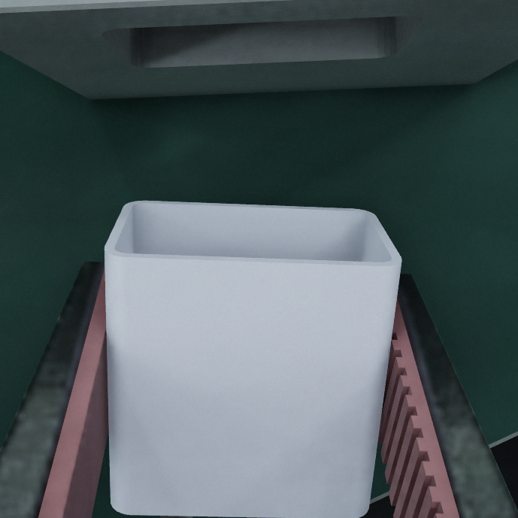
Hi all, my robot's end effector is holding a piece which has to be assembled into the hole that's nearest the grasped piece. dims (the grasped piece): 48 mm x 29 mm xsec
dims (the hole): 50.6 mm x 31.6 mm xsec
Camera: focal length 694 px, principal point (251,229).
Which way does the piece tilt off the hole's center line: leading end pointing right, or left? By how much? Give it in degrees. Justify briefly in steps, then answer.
Leading end at (252,229)
50 mm back along its center line: (239,464)
If it were straight, that would be at (262,509)
The difference has a component of 23.2 px left
At about 5.28 px/mm, that's 23.2 / 5.28 = 4.4 mm
Its back end leans asin(4.4 / 50) = 5° that way, so its leading end points right
So: right, 5°

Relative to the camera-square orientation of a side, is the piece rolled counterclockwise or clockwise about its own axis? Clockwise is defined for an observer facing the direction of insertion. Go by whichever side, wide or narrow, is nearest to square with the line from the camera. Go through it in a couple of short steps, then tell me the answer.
Across its leading end, its midline runs from (114,224) to (387,234)
Square to the camera, that would run from (115,222) to (388,237)
So it's rolled about 3° clockwise
So: clockwise

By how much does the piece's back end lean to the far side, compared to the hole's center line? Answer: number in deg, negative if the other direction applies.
+17

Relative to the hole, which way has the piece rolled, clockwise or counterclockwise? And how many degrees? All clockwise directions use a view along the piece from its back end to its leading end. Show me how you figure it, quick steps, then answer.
Across its leading end, its midline runs from (114,224) to (387,234)
Matched to the hole, that would run from (116,222) to (389,237)
So it's rolled about 3° clockwise
So: clockwise, 3°

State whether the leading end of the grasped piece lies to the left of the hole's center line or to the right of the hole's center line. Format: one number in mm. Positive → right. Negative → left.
-3.0
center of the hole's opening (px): (262,45)
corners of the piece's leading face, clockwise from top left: (126,199), (372,209), (407,267), (100,256)
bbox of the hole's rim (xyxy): [95, 14, 430, 68]
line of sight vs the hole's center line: 78°
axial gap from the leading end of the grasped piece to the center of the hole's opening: 32.1 mm
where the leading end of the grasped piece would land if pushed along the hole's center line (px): (245,45)
